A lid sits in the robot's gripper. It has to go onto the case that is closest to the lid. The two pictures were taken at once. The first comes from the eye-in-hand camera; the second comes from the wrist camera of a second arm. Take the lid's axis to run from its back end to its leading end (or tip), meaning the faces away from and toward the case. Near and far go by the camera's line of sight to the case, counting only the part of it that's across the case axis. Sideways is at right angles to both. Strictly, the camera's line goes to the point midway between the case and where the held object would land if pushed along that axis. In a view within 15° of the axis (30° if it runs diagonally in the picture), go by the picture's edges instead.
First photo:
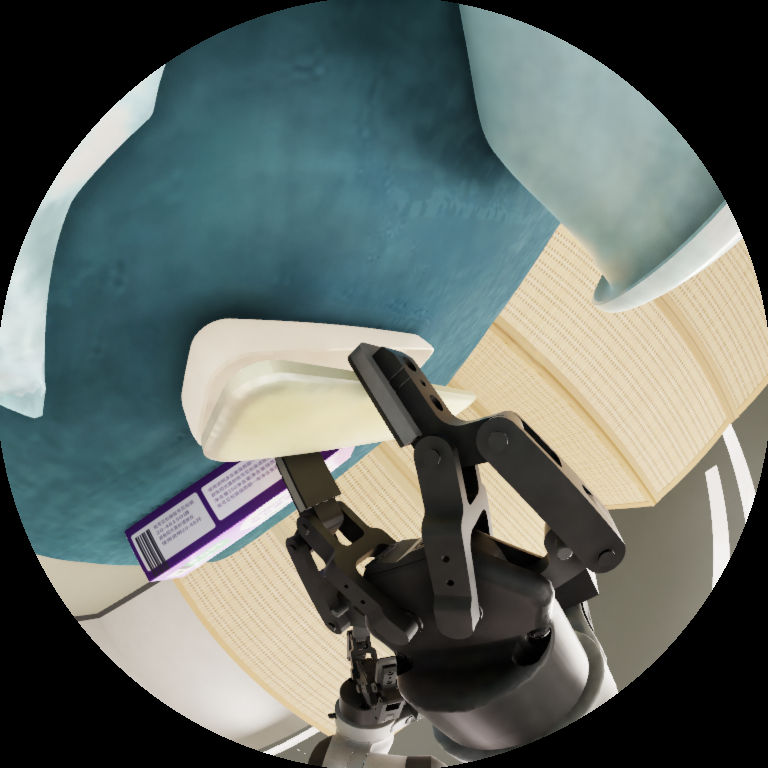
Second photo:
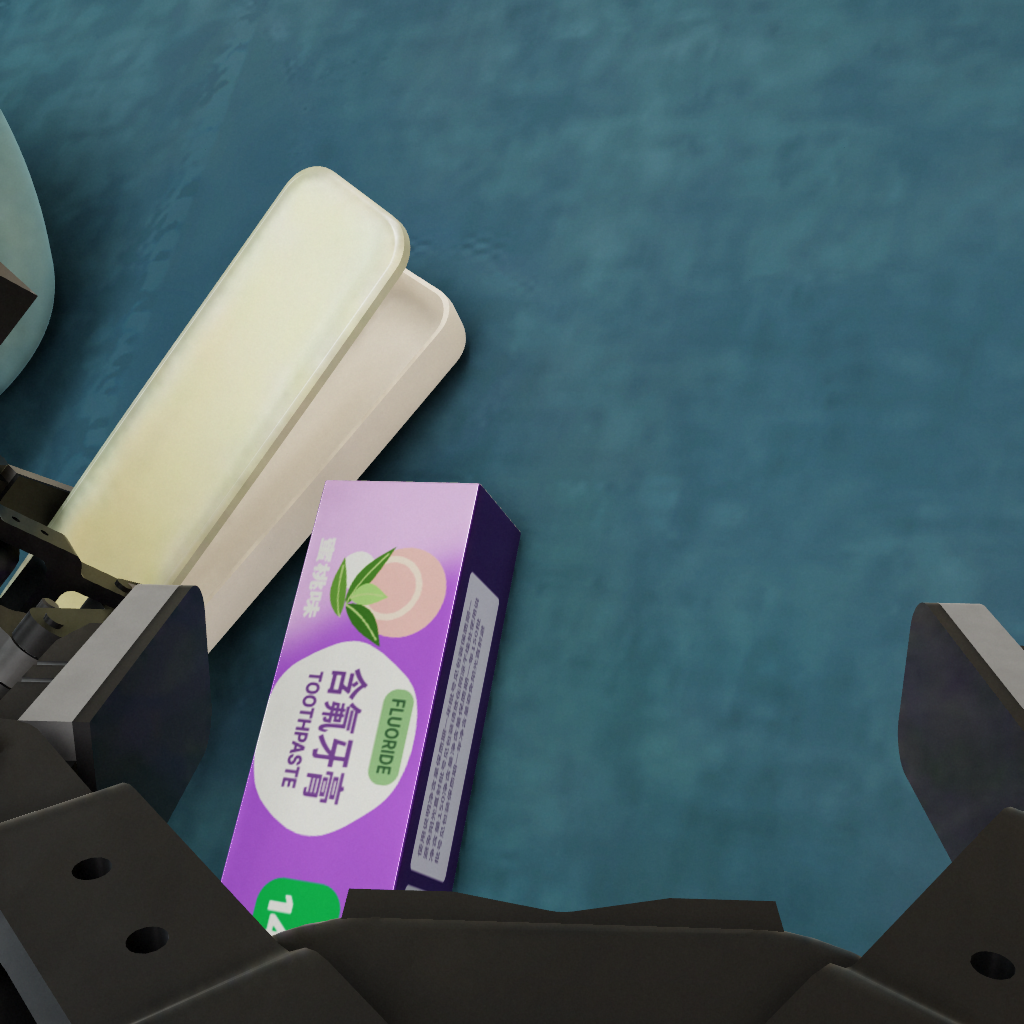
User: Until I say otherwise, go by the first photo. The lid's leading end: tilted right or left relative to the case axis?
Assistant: Right

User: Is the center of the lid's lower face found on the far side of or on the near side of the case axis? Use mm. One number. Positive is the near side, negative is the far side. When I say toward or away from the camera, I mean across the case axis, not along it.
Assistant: 0.3

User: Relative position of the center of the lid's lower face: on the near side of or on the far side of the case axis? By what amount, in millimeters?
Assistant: Near side, 0.3 mm

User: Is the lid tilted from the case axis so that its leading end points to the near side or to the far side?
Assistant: Far side

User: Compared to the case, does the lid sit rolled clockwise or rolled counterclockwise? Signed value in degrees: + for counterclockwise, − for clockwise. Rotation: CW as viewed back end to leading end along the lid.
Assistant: -2.9
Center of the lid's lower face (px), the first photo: (393, 411)
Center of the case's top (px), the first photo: (362, 379)
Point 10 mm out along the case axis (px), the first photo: (373, 391)
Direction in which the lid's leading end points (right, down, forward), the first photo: [-0.47, -0.79, 0.39]
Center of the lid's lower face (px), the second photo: (191, 450)
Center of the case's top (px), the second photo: (235, 484)
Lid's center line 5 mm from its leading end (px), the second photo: (182, 447)
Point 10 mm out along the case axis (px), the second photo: (220, 472)
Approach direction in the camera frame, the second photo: [0.33, 0.41, 0.85]
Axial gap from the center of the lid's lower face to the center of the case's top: 26.5 mm
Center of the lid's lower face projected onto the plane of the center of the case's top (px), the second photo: (234, 485)
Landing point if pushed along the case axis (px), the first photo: (362, 379)
